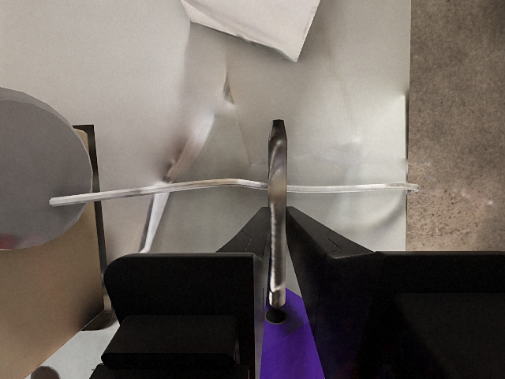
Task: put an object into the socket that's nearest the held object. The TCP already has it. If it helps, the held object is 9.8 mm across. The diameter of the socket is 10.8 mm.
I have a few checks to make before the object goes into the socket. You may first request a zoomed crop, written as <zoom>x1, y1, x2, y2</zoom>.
<zoom>230, 220, 340, 330</zoom>
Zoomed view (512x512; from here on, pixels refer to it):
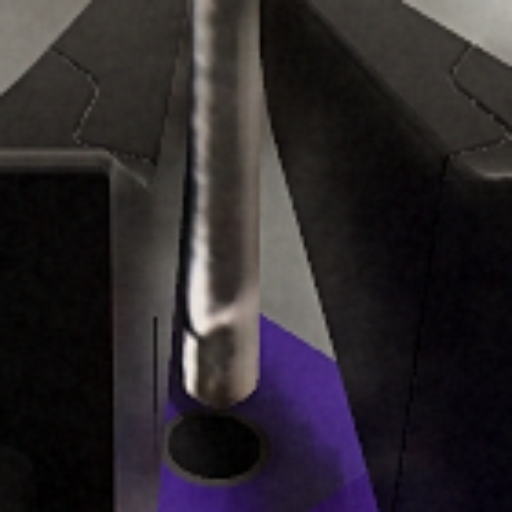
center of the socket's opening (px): (213, 445)
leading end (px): (216, 390)
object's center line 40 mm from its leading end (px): (219, 72)
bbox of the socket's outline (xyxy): [167, 414, 260, 479]
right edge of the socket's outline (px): (261, 447)
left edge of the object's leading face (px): (179, 388)
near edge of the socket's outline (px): (214, 479)
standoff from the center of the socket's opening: 2 mm
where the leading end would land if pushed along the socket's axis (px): (216, 409)
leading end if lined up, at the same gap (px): (213, 425)
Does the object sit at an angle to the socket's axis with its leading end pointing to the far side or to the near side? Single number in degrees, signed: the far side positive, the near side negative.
+1.9
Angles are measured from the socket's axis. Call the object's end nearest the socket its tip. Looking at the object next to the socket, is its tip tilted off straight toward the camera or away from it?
Its tip is tilted off away from the camera.
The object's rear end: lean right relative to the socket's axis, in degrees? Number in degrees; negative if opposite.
+1.3
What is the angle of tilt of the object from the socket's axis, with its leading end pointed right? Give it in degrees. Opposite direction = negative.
-1.3
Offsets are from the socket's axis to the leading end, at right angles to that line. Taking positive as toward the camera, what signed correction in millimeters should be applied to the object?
+6 mm
